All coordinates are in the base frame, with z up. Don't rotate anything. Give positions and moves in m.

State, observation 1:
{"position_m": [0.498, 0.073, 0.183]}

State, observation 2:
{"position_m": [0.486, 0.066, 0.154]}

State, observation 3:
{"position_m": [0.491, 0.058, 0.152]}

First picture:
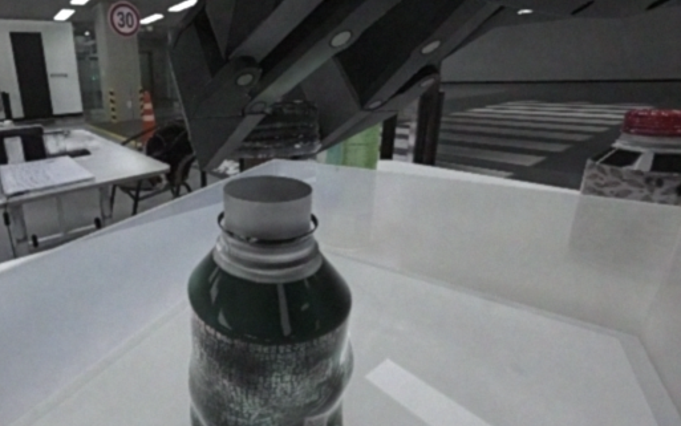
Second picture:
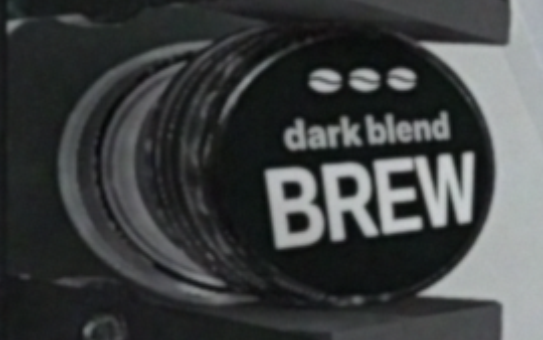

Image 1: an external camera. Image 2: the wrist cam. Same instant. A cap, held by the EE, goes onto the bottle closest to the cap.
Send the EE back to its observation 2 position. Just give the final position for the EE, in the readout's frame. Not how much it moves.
[0.486, 0.066, 0.154]
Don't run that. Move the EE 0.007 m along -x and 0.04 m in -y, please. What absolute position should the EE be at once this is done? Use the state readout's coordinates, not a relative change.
[0.484, 0.018, 0.152]
